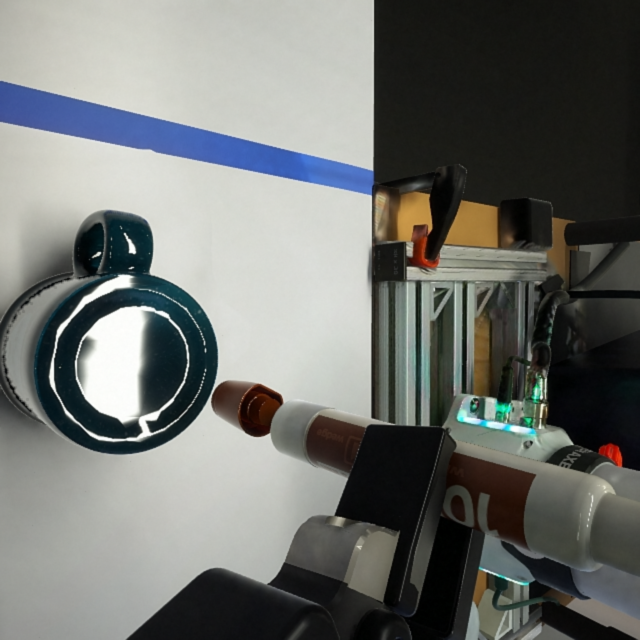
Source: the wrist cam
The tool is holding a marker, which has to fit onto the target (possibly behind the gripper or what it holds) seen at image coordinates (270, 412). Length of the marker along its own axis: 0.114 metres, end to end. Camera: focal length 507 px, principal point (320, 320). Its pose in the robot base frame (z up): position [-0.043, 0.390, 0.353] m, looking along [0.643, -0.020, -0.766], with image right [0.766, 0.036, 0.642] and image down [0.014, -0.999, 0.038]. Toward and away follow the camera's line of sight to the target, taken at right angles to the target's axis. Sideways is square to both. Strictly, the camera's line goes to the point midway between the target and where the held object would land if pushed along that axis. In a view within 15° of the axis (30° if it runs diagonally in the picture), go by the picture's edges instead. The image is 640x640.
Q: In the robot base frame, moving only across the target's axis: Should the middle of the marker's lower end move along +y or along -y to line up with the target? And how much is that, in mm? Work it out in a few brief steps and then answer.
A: Move toward the bottom of the picture ≈ -2.1 mm, along [-0.35, -0.94, 0.00]
Move to the far side ≈ -1.7 mm, along [0.94, -0.35, 0.00]
y: -2.1 × -0.94 + -1.7 × -0.35 = 2.6 mm
=> +y, 2.6 mm

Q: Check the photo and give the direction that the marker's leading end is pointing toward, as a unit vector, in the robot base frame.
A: [-0.01, 0.00, -1.00]

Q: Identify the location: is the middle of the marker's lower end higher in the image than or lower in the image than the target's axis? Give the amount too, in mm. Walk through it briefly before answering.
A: Leading end at (292, 426), target at (270, 412)
Gap along the axis ≈ 11.5 mm
Pushed straight on, it lands at (272, 420)
Its miss has a component of 6.4 px toward the bottom of the picture
Scale that way ≈ 3.04 px/mm
Offset = 6.4 / 3.04 = 2.1 mm
=> lower, 2.1 mm

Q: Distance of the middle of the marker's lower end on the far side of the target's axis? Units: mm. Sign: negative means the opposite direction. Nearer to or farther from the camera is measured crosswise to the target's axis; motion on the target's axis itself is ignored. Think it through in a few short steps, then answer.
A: Leading end at (292, 426), target at (270, 412)
Gap along the axis ≈ 11.5 mm
Pushed straight on, it lands at (272, 420)
Its miss has a component of 4.1 px to the far side
Scale that way ≈ 2.39 px/mm
Offset = 4.1 / 2.39 = 1.7 mm
=> 1.7

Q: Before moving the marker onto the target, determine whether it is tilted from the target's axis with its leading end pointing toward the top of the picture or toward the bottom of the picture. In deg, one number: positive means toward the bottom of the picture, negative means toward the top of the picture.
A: 0

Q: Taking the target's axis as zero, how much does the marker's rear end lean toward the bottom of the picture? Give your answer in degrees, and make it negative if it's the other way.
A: 0

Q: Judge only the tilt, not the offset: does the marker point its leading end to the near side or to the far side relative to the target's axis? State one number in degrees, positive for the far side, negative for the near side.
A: -1

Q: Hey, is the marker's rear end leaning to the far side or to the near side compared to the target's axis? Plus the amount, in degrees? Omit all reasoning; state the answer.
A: far side, 1 degree

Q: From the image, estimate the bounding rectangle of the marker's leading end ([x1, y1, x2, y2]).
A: [269, 399, 314, 454]

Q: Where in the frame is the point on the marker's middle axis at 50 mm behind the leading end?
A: (418, 467)

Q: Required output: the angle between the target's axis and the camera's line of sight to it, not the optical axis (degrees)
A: 36 degrees

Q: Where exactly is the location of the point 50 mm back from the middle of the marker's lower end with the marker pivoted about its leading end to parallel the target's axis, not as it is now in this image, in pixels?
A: (416, 467)

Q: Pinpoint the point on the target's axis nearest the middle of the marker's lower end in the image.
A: (290, 419)
